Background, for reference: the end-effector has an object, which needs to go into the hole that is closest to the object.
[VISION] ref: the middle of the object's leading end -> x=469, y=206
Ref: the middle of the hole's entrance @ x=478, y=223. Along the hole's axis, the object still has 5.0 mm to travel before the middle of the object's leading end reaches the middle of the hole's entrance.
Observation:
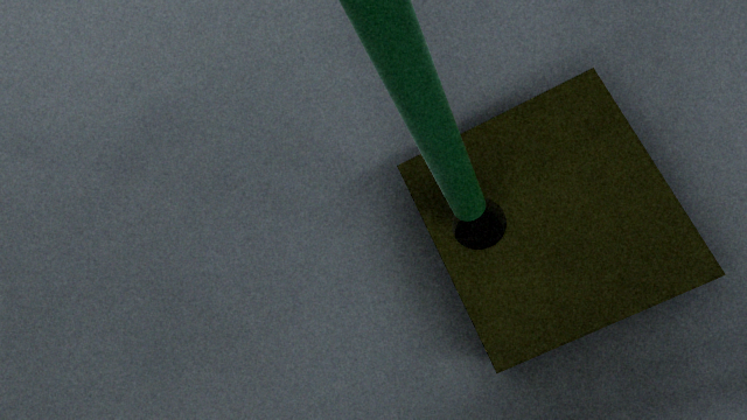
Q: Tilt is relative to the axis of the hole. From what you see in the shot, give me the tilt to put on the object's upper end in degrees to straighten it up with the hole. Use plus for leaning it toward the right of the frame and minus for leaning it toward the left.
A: 8°
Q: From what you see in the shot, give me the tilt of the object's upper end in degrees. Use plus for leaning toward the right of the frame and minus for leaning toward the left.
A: -8°
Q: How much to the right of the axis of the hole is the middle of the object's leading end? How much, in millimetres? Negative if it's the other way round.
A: -2.1
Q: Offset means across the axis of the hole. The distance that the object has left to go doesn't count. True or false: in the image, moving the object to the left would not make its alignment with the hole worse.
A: False
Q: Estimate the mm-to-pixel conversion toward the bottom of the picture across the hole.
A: 4.0
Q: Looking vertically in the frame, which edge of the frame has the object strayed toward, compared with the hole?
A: The top edge
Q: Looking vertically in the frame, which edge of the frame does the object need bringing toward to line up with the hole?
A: The bottom edge
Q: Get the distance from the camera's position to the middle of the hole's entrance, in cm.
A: 12.0 cm
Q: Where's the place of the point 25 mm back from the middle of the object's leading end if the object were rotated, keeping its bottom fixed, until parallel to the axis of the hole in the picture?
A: x=466, y=182
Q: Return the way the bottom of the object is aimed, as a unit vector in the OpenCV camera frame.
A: [0.34, 0.39, 0.86]
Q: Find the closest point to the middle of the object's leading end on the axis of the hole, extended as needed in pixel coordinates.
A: x=478, y=220
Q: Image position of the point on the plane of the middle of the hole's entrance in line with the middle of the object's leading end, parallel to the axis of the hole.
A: x=469, y=210
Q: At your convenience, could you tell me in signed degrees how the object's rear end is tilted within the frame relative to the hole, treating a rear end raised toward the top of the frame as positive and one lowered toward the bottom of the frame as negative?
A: +13°
